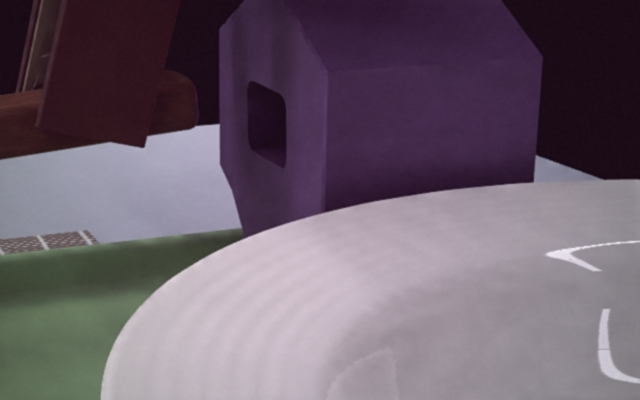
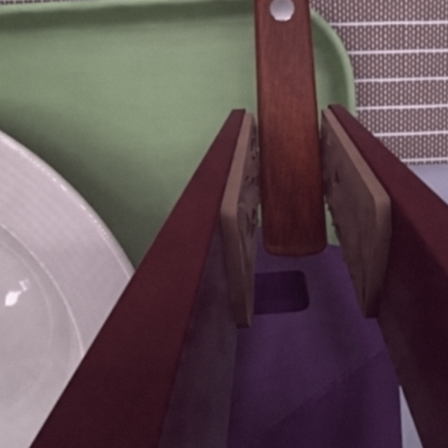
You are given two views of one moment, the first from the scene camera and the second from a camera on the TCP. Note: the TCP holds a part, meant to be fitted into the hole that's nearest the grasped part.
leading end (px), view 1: (192, 96)
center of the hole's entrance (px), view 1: (266, 123)
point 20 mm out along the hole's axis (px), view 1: (184, 130)
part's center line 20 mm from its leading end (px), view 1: (108, 110)
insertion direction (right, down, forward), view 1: [0.90, -0.11, 0.42]
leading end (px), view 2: (295, 251)
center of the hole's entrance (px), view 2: (268, 291)
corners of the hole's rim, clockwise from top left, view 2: (235, 274), (306, 269), (310, 310), (223, 317)
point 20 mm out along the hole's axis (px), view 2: (262, 225)
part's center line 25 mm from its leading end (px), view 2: (290, 157)
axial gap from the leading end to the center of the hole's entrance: 14.9 mm
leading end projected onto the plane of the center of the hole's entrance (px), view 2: (299, 303)
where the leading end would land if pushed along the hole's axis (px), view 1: (252, 92)
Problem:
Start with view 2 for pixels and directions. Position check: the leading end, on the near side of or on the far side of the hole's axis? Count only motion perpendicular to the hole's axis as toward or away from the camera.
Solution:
near side
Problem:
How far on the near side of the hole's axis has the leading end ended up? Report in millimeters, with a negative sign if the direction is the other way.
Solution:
+6.2
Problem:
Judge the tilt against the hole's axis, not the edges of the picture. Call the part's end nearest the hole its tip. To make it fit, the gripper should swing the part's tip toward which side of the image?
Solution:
Right
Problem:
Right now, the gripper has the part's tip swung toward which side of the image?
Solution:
Left
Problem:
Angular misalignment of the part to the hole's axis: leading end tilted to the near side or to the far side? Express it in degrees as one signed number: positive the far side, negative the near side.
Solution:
-5
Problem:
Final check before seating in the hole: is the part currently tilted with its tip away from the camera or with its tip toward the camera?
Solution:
It is tilted with its tip 5° toward the camera.
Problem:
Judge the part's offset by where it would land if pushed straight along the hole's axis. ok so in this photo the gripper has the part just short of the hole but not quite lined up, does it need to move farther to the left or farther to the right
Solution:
farther to the left
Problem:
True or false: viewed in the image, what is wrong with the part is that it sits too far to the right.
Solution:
True
